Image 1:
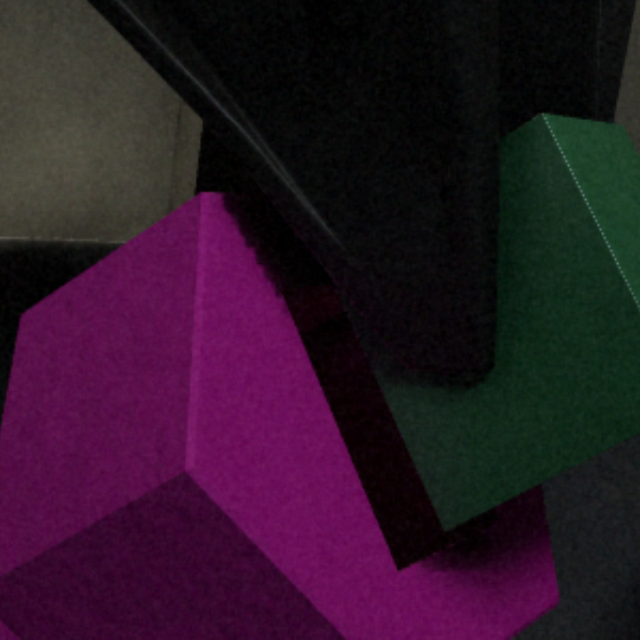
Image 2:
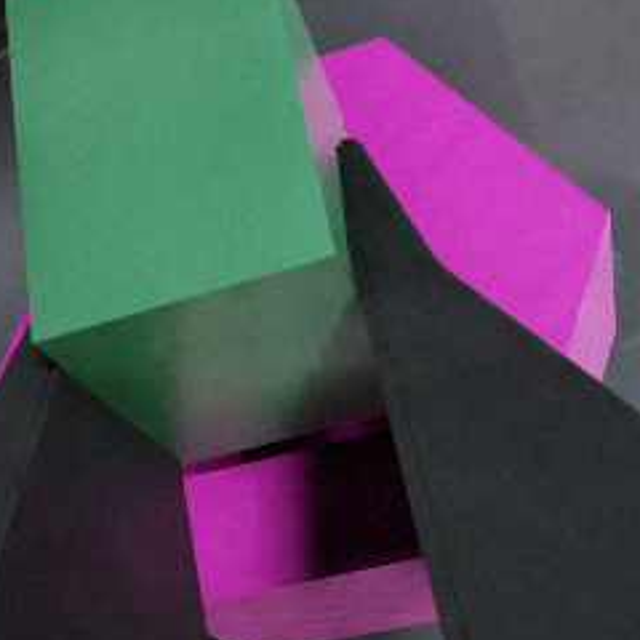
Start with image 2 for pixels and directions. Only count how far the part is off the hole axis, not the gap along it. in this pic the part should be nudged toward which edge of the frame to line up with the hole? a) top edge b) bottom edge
a

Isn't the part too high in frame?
No

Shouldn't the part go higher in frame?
Yes

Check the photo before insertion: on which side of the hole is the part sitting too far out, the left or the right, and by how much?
The right, 1 mm
